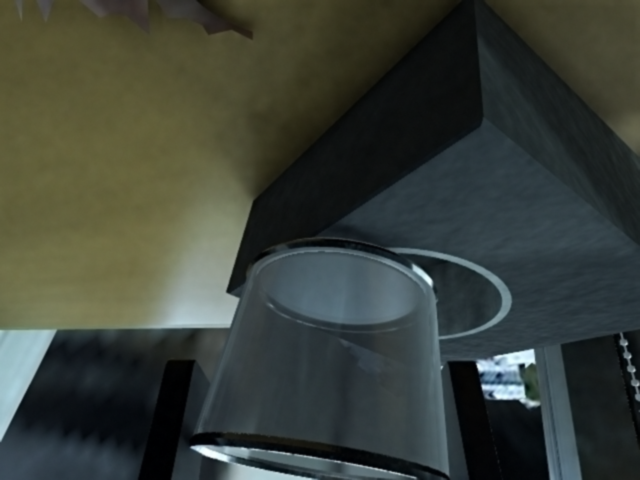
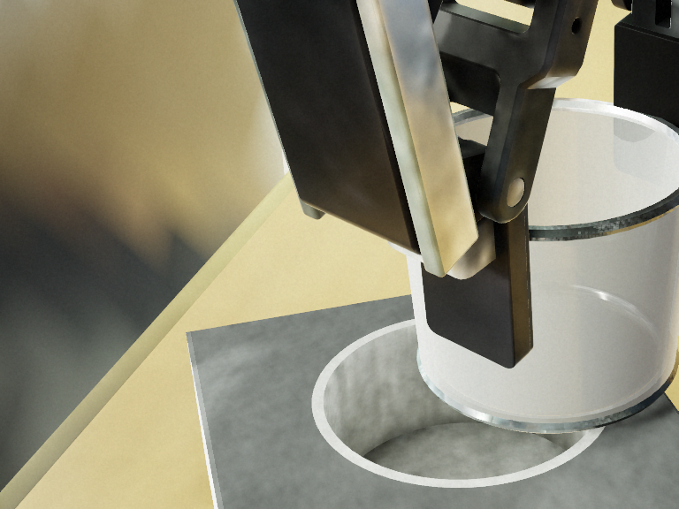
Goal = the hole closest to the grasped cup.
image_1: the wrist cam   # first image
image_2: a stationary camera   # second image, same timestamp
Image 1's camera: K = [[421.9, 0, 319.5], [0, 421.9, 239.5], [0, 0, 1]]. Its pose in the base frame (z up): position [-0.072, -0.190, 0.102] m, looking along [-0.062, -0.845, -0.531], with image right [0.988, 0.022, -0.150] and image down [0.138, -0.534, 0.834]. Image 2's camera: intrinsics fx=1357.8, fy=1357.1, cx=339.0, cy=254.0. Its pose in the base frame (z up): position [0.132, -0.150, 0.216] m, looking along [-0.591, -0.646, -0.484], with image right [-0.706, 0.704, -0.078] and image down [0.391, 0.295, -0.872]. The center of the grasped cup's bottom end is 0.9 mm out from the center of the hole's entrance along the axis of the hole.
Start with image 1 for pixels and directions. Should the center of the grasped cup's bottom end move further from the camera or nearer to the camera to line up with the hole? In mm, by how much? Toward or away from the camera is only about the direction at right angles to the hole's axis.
9.9 mm further
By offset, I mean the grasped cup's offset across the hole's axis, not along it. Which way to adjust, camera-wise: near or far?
Far.
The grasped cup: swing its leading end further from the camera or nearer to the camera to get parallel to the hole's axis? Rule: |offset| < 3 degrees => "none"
none
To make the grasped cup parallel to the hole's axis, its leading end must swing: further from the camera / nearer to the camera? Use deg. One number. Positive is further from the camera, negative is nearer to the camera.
0
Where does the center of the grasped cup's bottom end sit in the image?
[340, 284]
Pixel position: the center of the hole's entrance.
[400, 302]
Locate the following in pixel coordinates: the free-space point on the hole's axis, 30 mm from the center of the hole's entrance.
[394, 397]
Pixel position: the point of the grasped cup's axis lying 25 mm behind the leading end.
[330, 364]
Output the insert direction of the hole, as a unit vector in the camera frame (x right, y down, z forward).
[0.15, -0.83, 0.53]
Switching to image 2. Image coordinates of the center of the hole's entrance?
[460, 392]
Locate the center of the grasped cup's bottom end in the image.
[546, 362]
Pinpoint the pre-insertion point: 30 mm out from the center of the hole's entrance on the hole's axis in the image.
[455, 274]
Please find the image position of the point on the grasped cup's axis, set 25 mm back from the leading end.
[545, 267]
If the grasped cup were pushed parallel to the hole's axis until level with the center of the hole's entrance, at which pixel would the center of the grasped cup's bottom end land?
[546, 365]
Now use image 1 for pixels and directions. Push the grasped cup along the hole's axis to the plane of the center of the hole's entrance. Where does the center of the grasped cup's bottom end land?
[341, 282]
